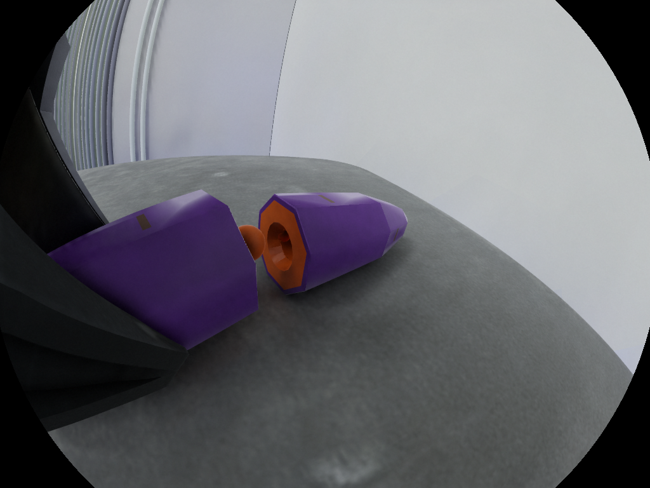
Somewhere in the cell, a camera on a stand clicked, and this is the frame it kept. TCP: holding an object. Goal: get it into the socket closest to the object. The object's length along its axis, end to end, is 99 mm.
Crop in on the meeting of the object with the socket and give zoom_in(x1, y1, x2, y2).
zoom_in(150, 60, 390, 300)
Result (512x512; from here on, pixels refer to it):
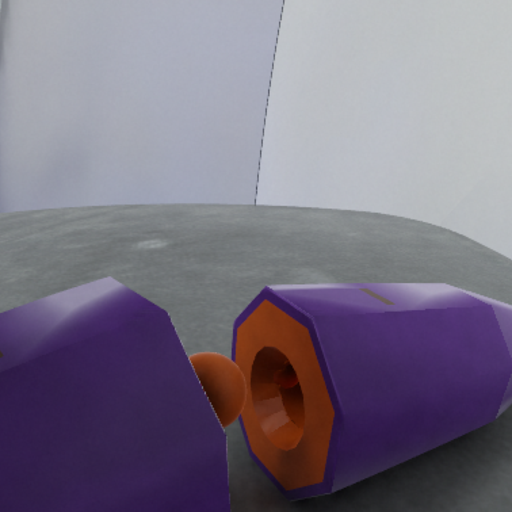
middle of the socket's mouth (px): (275, 398)
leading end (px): (238, 378)
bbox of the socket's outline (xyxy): [252, 348, 303, 448]
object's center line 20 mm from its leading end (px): (116, 431)
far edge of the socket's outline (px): (254, 402)
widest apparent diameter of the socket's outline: 102 px
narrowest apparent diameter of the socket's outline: 48 px
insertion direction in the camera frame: [0.75, -0.20, 0.63]
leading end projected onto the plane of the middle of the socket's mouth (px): (288, 368)
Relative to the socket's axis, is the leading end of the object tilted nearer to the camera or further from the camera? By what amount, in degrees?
further, 9°
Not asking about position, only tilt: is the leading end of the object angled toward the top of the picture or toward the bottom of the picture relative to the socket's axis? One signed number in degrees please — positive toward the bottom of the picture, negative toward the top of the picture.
-10
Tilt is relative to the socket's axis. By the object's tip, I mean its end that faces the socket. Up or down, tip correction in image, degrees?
Down 10°
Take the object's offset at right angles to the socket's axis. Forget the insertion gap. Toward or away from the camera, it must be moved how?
Away from the camera
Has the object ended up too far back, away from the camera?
No
